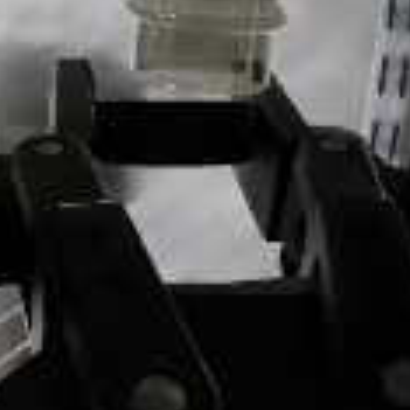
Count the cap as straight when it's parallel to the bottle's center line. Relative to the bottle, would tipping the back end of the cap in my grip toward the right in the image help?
No
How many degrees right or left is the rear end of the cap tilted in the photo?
7° right.
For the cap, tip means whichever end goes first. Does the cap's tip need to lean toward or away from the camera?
It needs to lean toward the camera.
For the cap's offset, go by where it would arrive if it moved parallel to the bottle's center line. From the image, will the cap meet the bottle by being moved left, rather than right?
No
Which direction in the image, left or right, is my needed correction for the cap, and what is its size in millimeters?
Right, 3.9 mm
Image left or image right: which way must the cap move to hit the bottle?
Image right
